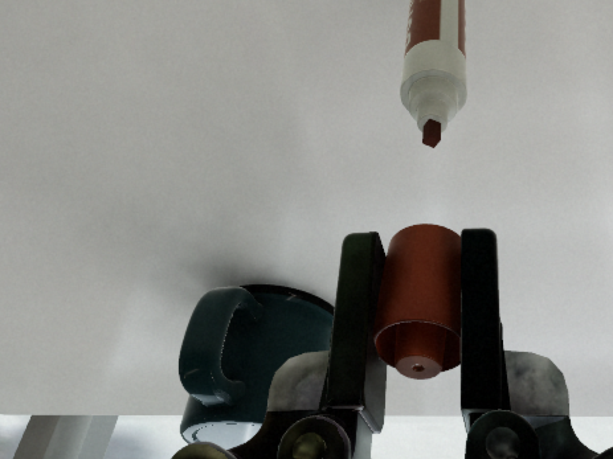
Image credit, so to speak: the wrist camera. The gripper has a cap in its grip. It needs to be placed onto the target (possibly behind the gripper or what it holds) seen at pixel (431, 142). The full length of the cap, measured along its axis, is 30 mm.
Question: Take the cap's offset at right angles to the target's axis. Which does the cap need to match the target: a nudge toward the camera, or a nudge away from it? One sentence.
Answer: It needs a nudge toward the camera.
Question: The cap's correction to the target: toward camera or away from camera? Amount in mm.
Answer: Toward camera, 5.3 mm.
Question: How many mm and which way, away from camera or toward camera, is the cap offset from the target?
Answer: 5.3 mm away from the camera.
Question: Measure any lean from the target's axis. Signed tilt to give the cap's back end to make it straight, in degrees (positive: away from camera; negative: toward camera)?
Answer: +7°
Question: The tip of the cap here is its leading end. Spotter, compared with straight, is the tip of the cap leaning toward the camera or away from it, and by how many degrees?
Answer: Away from the camera, 7°
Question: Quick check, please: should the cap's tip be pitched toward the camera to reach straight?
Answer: Yes
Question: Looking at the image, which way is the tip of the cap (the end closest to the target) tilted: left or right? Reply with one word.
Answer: right
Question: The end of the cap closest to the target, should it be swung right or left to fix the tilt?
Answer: It should be swung left.
